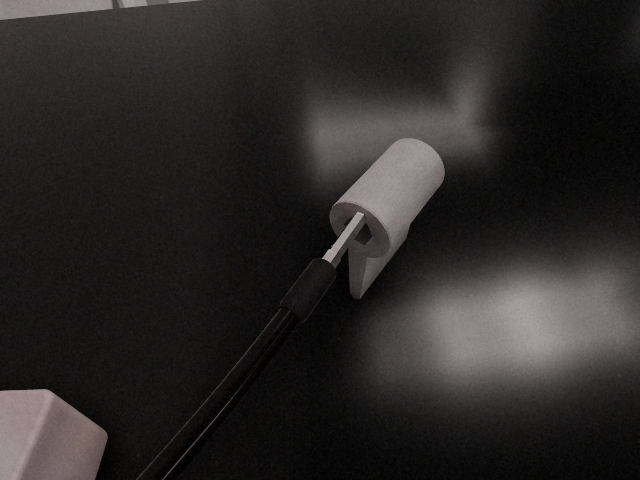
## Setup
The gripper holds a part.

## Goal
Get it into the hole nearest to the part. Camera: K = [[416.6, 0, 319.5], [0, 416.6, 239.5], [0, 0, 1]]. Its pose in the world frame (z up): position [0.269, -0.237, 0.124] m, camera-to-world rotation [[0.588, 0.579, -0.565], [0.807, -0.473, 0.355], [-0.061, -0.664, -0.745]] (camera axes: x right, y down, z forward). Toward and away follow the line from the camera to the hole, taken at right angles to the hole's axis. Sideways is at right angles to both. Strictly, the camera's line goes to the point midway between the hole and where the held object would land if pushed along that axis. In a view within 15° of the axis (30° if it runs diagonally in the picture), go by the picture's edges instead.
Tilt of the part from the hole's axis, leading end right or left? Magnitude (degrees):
4° left

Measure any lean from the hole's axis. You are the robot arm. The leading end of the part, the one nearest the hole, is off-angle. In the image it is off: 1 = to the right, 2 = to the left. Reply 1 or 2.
2

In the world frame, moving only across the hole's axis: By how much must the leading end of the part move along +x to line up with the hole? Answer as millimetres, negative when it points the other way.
-1.4

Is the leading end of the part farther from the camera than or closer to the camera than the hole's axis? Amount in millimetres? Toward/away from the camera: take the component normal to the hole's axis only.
7.5 mm closer

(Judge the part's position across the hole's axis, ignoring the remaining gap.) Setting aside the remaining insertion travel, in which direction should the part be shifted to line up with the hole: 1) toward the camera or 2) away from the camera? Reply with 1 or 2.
2

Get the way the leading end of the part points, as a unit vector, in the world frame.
[-0.38, 0.92, -0.01]

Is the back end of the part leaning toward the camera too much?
Yes

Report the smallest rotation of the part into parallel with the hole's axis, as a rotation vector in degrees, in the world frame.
[1, 0, -5]

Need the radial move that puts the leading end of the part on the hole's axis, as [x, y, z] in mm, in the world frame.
[-1.4, -0.5, -7.6]

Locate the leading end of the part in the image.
(362, 215)

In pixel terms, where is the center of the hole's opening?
(358, 231)

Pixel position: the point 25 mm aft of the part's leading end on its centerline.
(313, 280)

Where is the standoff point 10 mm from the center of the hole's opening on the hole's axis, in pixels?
(338, 253)

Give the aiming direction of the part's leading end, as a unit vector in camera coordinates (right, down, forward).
[0.52, -0.65, 0.55]

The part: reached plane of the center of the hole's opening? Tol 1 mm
Yes

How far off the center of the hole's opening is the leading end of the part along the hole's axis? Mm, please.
0.5 mm

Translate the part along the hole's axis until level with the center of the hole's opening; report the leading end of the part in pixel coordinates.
(363, 214)

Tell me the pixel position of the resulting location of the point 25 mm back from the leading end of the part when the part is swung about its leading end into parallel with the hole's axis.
(306, 277)
